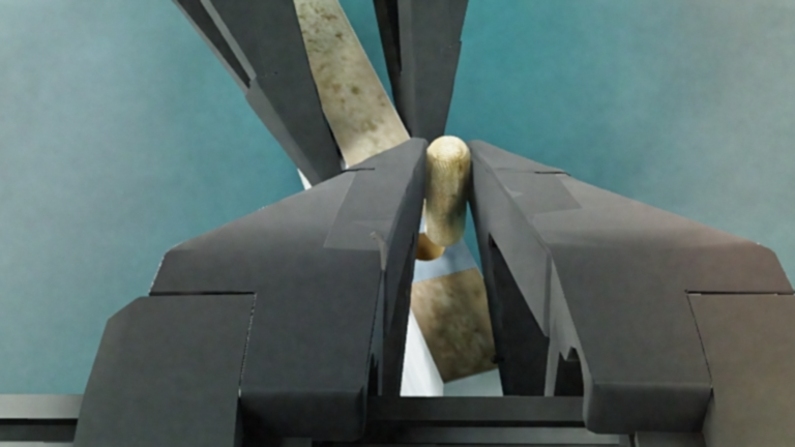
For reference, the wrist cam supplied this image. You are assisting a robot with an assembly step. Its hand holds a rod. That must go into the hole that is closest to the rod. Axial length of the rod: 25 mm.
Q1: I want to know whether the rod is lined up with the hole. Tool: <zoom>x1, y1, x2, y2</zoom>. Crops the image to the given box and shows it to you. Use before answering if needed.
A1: <zoom>340, 120, 530, 310</zoom>
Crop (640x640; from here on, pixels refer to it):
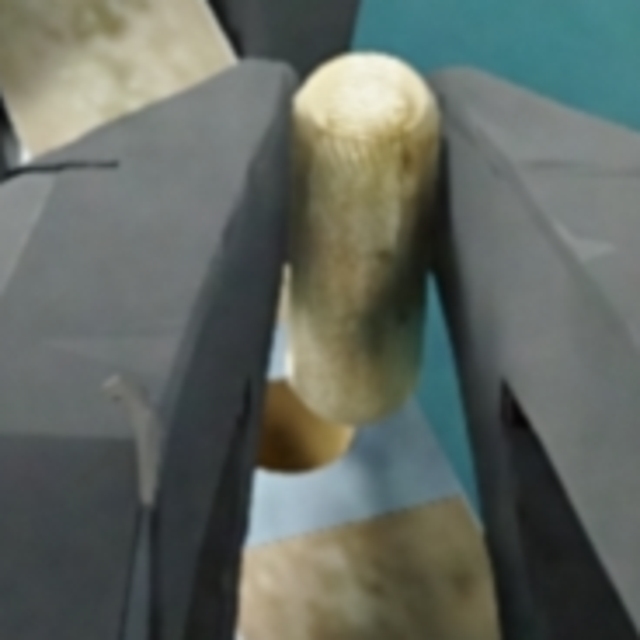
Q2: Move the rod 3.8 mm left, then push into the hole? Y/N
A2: No. Swing the rod's back end 6 degrees away from the camera, pivoting on its lower end. Then make that move, and guide it straight in.
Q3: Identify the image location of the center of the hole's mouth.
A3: (287, 426)
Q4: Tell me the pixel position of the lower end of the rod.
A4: (353, 384)
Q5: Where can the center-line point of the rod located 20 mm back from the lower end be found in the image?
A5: (364, 158)
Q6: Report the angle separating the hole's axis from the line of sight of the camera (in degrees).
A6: 44 degrees
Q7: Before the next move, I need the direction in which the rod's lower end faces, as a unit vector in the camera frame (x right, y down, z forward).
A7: [0.01, 0.62, 0.78]
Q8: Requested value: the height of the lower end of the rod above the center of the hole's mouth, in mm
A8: 3.8 mm
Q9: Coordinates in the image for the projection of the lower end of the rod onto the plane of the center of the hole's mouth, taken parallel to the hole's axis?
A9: (351, 428)
